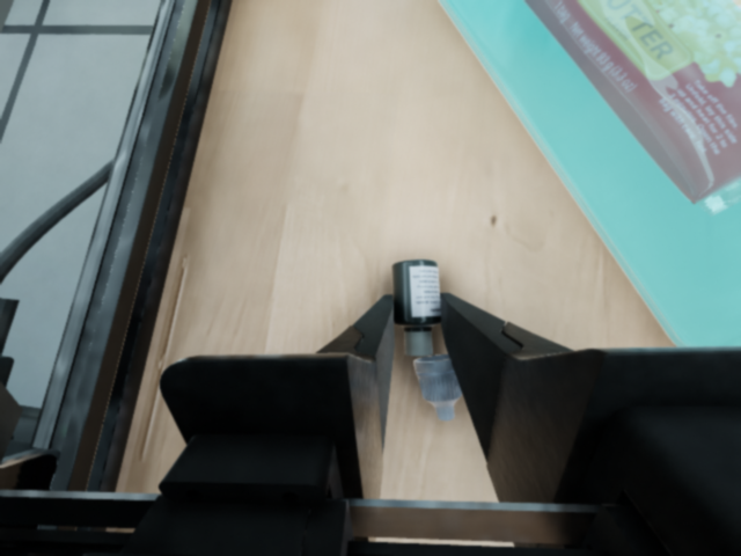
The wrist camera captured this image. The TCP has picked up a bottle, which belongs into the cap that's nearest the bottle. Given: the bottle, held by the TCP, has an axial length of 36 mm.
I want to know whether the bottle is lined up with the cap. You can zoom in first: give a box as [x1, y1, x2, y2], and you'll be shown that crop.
[330, 240, 490, 400]
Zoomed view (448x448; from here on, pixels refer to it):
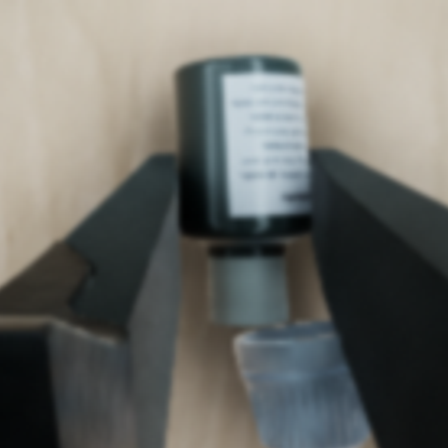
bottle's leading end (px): [249, 319]
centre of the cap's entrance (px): [296, 331]
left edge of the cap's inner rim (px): [242, 338]
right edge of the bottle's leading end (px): [288, 319]
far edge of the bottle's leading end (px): [249, 313]
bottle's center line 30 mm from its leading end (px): [238, 107]
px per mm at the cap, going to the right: 7.5
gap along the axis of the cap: 2.1 mm
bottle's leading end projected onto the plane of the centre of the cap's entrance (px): [252, 335]
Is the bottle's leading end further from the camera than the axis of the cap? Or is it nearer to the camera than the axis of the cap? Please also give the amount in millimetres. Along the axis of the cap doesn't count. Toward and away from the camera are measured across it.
Can't tell exactly from this view: probably between 5.0 mm nearer and 8.0 mm further. A closer look or another angle would help.
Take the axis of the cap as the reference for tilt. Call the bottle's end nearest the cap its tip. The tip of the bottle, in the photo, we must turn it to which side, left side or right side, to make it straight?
right
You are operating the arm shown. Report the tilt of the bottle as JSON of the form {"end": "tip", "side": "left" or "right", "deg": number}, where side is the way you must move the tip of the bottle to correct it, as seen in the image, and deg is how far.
{"end": "tip", "side": "right", "deg": 7}
